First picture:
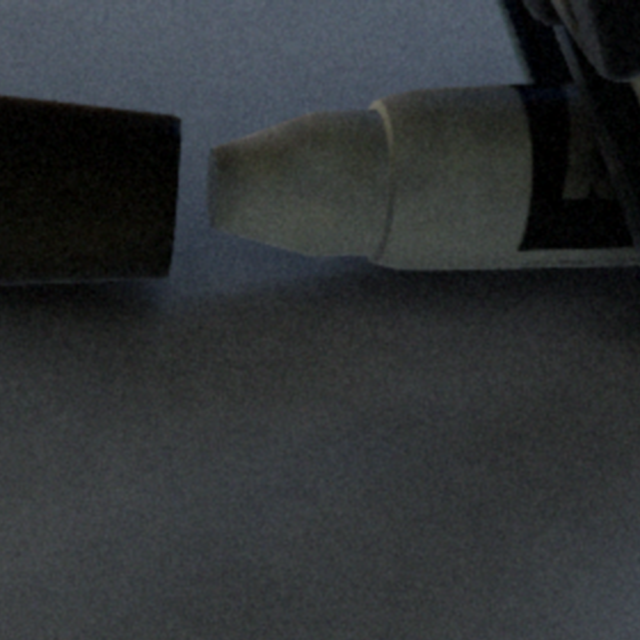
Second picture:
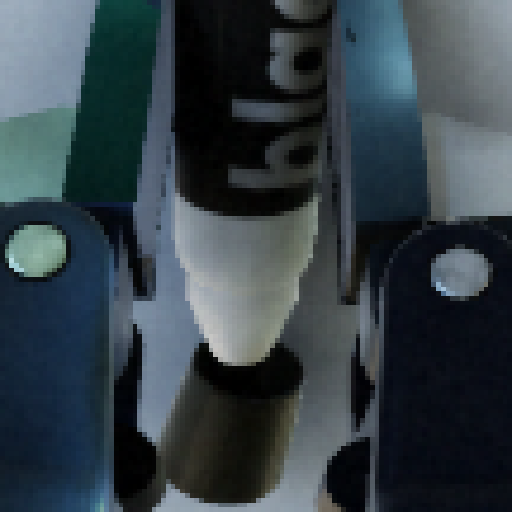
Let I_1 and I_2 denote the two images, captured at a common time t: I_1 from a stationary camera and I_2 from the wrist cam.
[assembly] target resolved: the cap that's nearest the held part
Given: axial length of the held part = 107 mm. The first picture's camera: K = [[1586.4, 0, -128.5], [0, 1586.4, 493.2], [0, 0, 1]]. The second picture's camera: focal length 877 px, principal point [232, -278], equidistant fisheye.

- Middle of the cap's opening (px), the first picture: [175, 198]
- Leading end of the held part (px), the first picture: [212, 188]
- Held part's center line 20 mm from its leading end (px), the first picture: [413, 180]
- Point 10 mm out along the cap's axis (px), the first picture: [277, 202]
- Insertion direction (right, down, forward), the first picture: [-0.98, -0.08, 0.20]
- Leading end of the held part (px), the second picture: [240, 347]
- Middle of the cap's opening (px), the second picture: [248, 365]
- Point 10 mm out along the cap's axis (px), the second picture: [263, 315]
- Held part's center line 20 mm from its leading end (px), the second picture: [244, 235]
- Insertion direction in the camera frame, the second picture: [-0.19, 0.98, 0.00]
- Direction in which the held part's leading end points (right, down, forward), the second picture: [-0.02, 1.00, -0.01]
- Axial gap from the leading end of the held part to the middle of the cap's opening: 3.6 mm
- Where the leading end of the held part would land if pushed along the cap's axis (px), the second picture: [235, 364]
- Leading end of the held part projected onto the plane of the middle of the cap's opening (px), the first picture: [176, 187]

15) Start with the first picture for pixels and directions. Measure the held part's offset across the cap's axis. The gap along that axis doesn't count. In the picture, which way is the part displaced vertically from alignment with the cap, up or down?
Up

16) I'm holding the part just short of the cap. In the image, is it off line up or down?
up

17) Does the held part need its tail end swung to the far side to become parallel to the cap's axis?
No

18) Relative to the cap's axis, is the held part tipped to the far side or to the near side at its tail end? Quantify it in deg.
8.5° to the far side

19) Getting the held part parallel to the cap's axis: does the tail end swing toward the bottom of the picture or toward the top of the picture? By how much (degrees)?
4.3° down

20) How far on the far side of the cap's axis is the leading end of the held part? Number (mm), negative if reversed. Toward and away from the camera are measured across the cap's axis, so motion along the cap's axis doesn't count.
1.6
